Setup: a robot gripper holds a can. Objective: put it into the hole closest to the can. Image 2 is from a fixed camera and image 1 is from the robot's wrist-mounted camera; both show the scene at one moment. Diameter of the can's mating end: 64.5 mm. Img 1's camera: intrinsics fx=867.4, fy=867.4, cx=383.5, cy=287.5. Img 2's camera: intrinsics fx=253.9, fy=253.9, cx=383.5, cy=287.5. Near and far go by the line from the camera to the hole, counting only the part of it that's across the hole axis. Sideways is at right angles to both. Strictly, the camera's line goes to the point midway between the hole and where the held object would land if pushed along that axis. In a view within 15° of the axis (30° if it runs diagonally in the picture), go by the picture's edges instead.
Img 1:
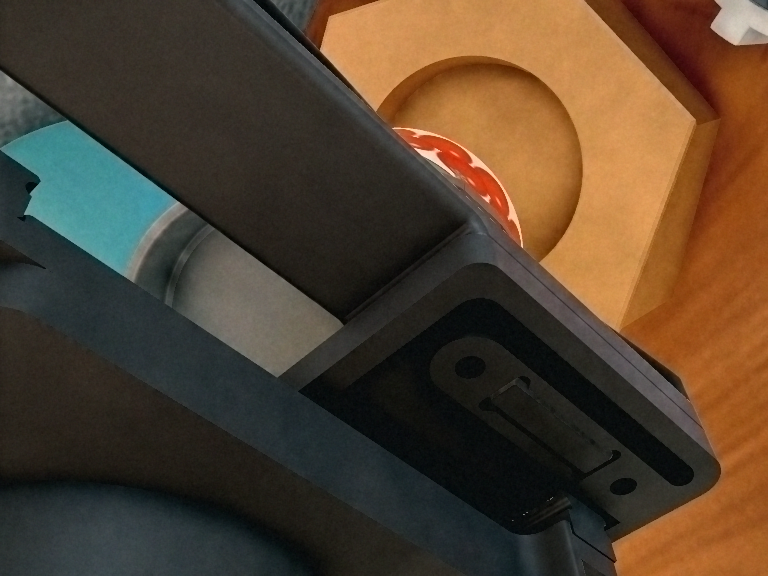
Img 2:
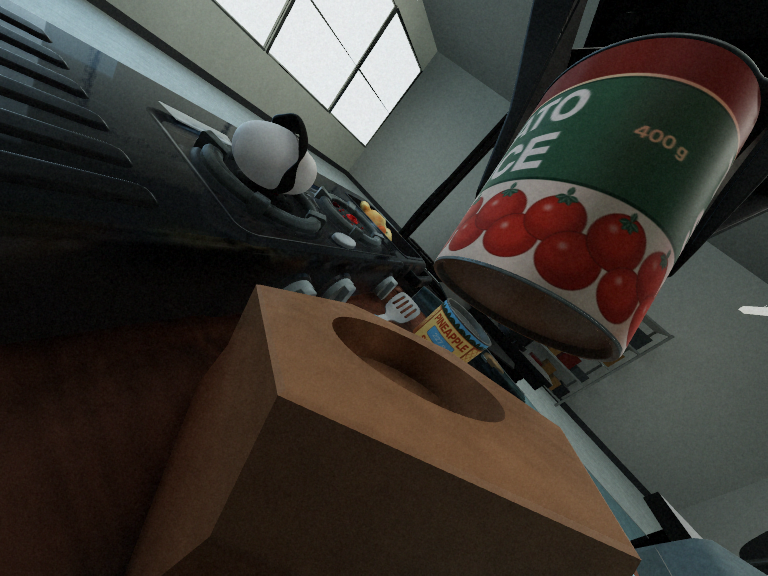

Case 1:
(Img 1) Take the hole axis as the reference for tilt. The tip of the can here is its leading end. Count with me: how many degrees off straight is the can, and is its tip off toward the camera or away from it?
2 degrees, away from the camera.

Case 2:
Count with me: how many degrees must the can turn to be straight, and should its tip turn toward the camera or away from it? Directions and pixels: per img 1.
2 degrees, toward the camera.

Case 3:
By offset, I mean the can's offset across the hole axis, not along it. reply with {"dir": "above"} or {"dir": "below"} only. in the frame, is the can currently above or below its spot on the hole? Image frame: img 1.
{"dir": "below"}

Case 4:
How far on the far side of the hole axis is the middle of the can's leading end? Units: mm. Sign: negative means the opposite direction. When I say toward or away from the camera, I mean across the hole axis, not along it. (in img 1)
10.9

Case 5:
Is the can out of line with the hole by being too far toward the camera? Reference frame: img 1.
No
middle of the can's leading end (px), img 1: [401, 250]
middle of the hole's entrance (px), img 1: [465, 173]
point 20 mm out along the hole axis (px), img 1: [447, 172]
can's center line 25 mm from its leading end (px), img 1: [373, 274]
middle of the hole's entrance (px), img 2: [415, 358]
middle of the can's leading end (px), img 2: [508, 309]
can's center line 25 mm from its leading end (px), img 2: [543, 253]
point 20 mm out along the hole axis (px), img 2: [438, 310]
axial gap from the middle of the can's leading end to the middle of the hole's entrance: 31.7 mm
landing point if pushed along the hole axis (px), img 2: [469, 385]
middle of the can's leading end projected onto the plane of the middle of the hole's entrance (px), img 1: [436, 242]
